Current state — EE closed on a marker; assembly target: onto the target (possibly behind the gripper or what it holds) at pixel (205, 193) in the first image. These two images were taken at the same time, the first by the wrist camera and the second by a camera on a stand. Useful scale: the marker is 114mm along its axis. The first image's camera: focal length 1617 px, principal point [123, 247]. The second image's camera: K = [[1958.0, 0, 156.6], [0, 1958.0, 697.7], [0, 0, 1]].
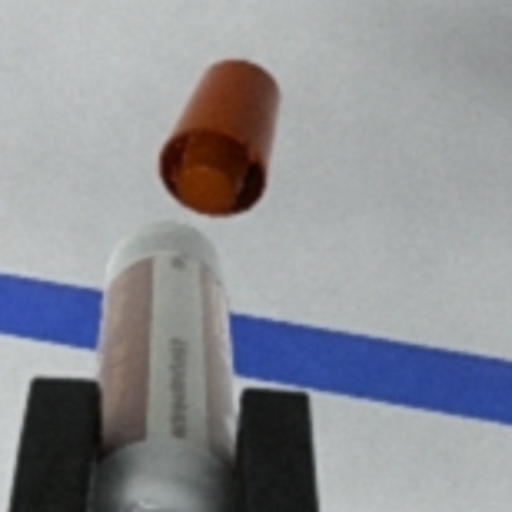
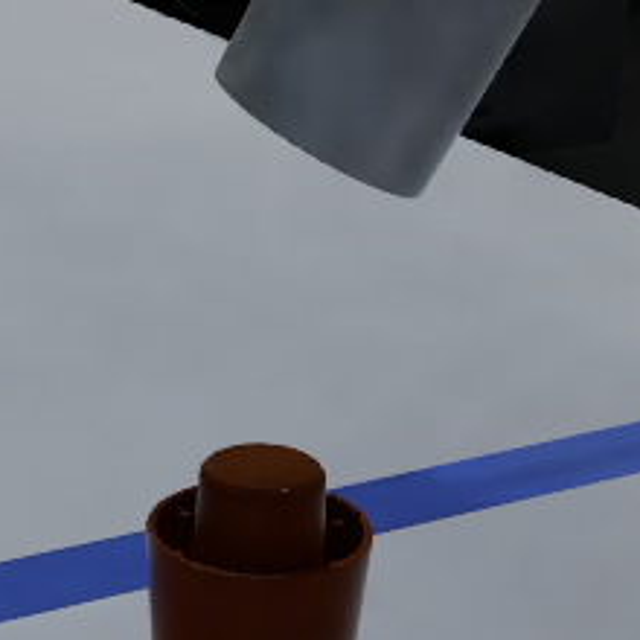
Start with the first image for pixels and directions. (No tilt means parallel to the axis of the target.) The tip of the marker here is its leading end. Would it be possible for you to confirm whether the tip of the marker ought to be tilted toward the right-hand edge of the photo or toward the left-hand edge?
It ought to be tilted toward the right-hand edge.

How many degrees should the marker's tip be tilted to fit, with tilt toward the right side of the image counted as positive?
6°

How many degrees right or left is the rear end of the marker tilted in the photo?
6° right.

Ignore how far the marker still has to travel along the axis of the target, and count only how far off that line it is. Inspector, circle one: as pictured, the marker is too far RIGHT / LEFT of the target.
Left

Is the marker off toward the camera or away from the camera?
toward the camera

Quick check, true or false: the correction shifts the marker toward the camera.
False

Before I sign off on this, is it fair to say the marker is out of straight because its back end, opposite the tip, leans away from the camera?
No

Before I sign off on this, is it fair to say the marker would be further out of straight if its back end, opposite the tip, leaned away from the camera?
No
